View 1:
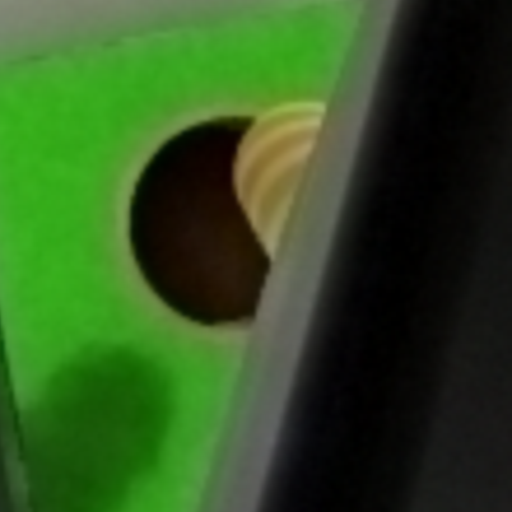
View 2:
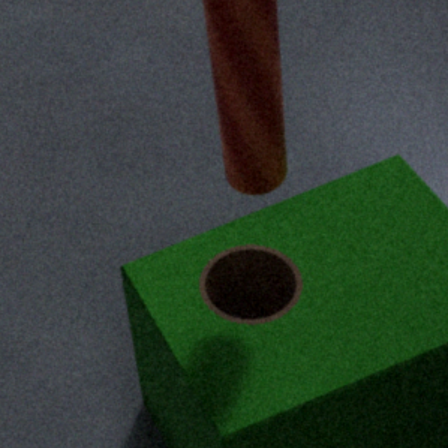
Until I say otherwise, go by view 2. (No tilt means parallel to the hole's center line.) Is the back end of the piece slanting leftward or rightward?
It slants leftward.

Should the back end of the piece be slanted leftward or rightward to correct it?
It should be slanted rightward.

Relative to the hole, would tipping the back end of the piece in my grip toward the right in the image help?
Yes

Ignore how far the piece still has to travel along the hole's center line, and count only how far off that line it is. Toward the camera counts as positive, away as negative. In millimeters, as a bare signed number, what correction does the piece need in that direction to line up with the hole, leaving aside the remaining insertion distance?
3

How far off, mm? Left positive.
-1 mm

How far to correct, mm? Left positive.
1 mm

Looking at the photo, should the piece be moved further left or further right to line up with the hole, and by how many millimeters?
Further left, 1 mm

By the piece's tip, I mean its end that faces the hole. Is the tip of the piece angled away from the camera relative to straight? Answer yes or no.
yes

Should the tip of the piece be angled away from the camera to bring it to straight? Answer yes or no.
no

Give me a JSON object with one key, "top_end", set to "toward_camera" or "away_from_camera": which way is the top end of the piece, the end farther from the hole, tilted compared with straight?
{"top_end": "toward_camera"}
